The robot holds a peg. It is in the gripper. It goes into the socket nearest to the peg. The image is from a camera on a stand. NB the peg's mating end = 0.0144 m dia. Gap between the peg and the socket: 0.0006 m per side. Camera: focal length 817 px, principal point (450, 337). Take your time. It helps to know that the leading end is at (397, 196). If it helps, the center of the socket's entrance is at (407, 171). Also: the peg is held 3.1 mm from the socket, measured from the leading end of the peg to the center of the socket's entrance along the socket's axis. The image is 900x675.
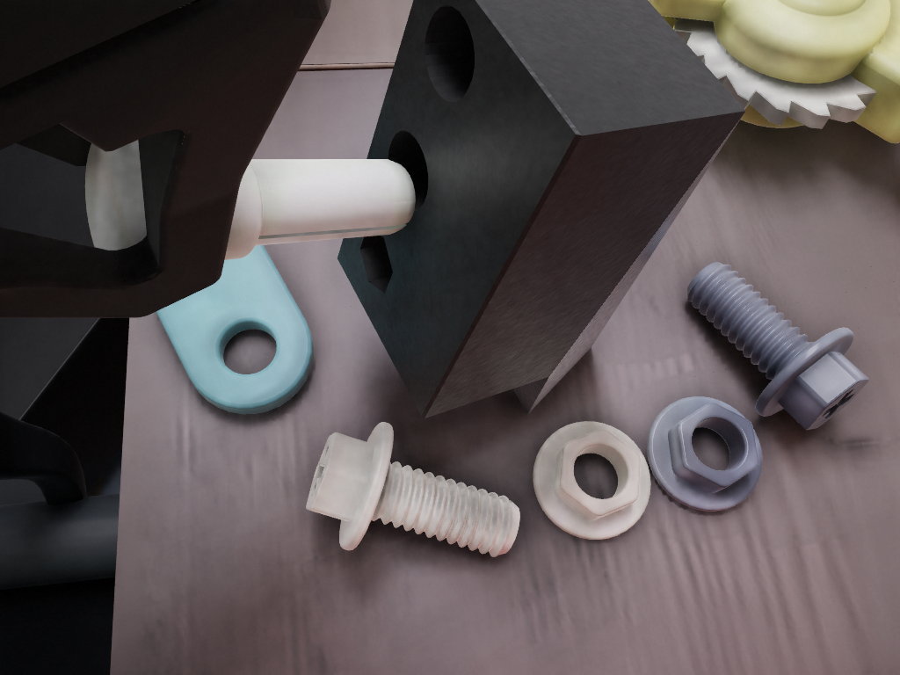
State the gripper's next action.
Swing the peg's rear end 6° down in the image and 12° away from the camera, pivoting on its leading end. Shift the peg 4.5 mm up in the image. Then push it straight in.

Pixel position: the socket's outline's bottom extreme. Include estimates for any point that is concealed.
(414, 210)

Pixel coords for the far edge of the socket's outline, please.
(389, 174)

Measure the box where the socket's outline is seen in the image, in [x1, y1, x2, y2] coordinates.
[388, 130, 428, 210]

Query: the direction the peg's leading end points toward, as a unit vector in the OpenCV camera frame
[0.72, -0.15, 0.67]

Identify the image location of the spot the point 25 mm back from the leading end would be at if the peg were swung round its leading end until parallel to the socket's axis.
(278, 217)

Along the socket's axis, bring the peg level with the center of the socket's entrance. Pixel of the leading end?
(410, 194)

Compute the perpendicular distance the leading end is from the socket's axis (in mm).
4.5
